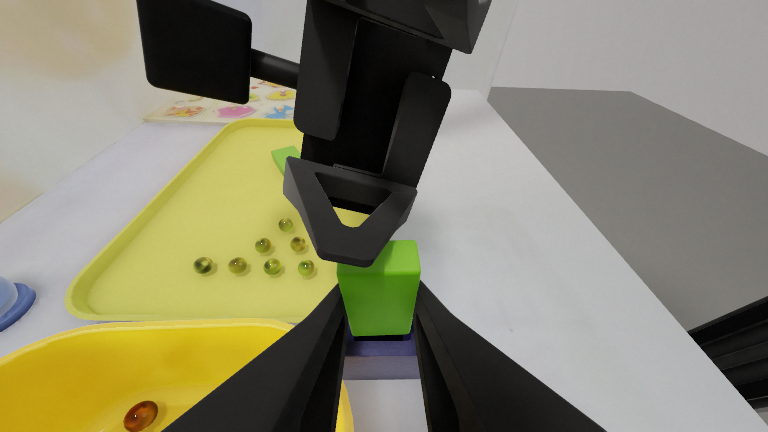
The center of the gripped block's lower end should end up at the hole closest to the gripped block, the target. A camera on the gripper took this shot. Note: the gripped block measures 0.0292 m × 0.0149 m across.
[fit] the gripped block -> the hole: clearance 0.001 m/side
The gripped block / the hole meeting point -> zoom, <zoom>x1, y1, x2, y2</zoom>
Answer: <zoom>310, 230, 460, 380</zoom>
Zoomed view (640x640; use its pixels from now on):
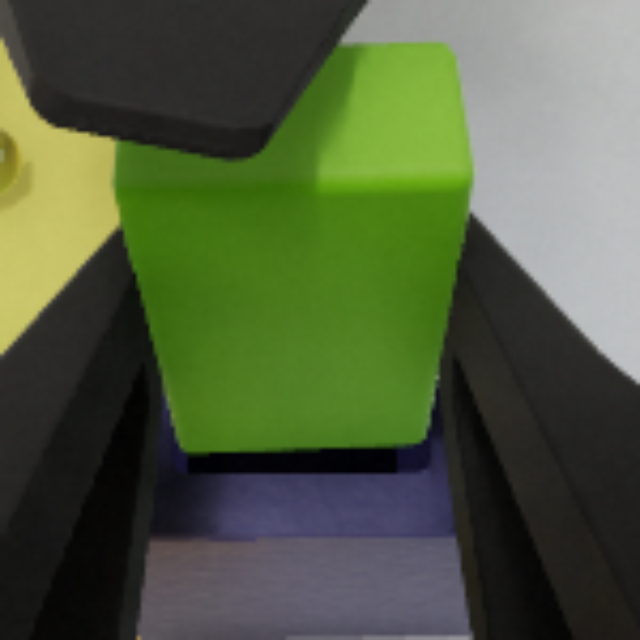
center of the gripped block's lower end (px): (301, 390)
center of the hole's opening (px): (302, 401)
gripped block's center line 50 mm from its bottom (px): (294, 162)
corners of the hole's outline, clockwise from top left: (179, 335), (421, 336), (434, 472), (170, 474)
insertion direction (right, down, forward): [-0.05, 0.71, 0.70]
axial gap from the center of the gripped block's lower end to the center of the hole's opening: 3.4 mm
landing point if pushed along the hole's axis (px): (300, 402)
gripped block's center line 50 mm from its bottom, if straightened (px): (324, 155)
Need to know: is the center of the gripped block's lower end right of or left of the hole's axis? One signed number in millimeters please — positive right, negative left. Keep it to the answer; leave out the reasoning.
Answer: -0.2
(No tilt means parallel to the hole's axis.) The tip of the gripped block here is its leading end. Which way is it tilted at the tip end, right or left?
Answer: right
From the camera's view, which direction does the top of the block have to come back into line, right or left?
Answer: Right
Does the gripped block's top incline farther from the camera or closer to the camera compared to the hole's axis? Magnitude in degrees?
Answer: closer, 1°
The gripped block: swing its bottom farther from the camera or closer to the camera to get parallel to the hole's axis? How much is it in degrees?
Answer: closer, 1°
